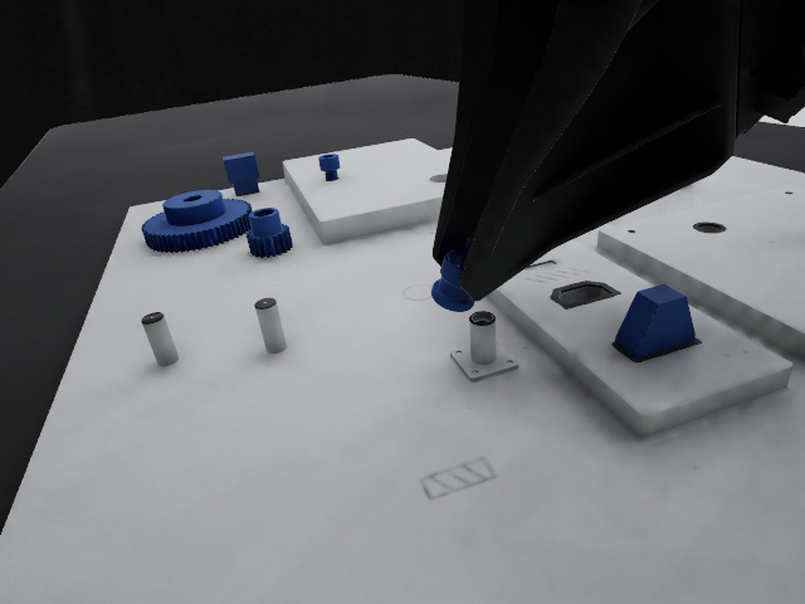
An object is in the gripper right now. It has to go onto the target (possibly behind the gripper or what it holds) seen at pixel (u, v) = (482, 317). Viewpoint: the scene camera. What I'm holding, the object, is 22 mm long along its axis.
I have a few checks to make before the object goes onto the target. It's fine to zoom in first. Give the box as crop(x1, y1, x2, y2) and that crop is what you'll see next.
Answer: crop(380, 230, 520, 370)
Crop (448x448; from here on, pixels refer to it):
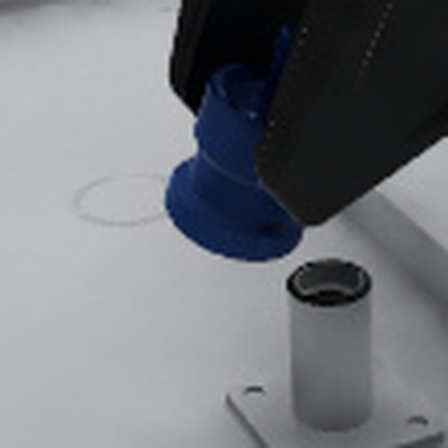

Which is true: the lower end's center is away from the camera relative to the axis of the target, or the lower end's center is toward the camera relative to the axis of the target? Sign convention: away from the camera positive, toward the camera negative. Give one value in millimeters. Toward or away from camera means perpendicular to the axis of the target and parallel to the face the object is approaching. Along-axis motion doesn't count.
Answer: 3.3

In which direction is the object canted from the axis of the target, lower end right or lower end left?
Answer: left

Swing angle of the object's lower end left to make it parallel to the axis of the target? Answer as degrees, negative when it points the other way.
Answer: -20.0
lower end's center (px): (231, 220)
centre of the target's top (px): (329, 279)
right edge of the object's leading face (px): (299, 236)
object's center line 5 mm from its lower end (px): (246, 179)
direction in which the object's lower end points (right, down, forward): [-0.24, 0.79, 0.57]
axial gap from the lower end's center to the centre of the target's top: 5.4 mm
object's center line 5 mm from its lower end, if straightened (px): (228, 175)
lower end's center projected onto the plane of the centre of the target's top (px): (234, 266)
